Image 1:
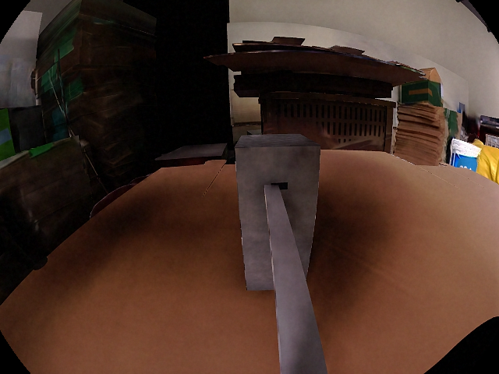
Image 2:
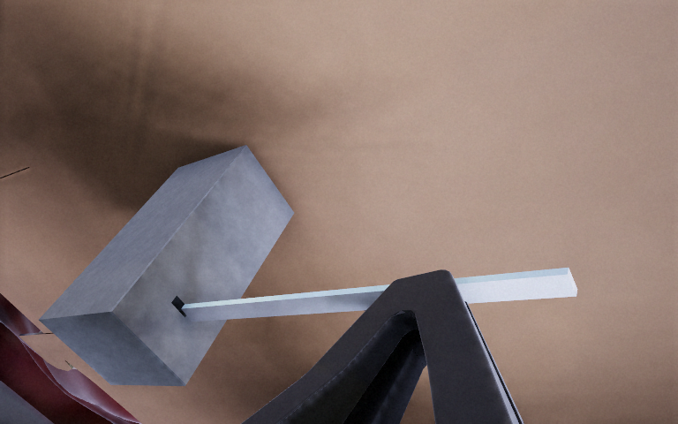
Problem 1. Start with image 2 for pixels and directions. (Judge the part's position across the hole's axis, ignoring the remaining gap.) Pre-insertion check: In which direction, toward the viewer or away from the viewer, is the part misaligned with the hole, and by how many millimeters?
Away from the viewer, 3 mm
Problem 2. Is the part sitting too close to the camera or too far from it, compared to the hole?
Too far
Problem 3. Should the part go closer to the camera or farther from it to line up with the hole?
Closer
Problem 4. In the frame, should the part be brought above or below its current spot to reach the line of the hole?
Above
